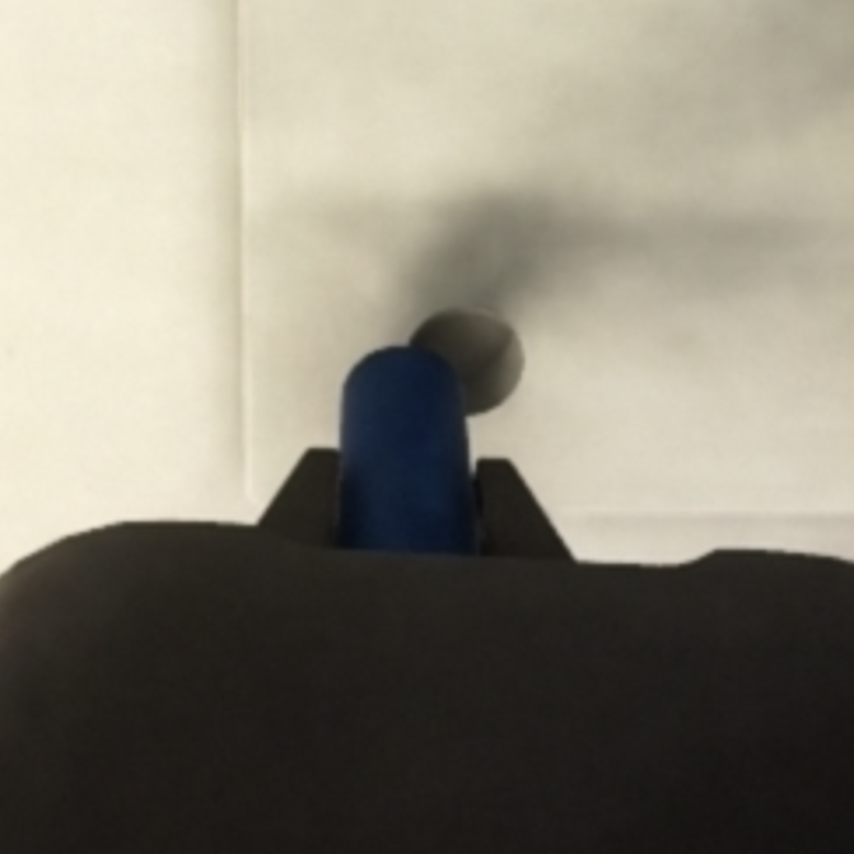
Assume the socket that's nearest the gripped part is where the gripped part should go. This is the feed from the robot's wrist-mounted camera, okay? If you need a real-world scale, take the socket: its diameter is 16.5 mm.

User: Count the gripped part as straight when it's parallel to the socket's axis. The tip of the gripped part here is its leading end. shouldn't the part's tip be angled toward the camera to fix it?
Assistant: no

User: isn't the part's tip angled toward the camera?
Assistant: yes

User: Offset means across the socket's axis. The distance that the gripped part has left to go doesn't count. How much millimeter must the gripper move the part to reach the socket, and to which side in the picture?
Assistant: 8.8 mm to the right

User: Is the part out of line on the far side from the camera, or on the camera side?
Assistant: On the camera side, 1.1 mm.
